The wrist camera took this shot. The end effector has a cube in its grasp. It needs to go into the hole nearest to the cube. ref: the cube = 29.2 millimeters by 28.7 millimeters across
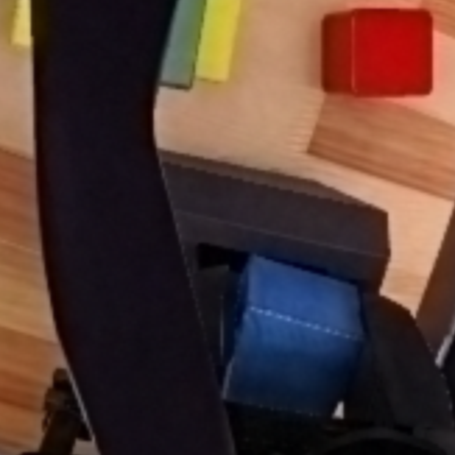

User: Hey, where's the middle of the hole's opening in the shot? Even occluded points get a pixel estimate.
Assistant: (251, 308)
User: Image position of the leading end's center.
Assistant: (285, 315)
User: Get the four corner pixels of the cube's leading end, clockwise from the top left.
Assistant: (250, 251), (357, 284), (318, 374), (215, 344)
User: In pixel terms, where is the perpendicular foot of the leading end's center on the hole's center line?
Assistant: (249, 315)
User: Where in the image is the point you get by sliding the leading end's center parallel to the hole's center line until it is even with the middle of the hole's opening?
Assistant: (286, 308)
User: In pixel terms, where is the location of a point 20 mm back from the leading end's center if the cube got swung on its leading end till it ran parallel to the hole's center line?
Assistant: (278, 362)
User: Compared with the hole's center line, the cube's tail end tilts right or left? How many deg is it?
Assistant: 4° right
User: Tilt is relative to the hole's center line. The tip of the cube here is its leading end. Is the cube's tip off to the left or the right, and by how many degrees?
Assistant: The left, 4°
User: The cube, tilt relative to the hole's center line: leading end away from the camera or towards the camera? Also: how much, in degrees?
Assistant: 9° away
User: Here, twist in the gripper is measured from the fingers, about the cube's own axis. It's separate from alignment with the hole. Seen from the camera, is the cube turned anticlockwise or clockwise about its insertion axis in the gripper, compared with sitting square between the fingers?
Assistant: Clockwise
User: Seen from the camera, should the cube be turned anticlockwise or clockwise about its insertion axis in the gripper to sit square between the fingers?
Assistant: Anticlockwise
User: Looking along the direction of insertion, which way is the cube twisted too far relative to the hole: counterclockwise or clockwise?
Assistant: clockwise
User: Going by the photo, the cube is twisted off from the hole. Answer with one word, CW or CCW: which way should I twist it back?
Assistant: CCW
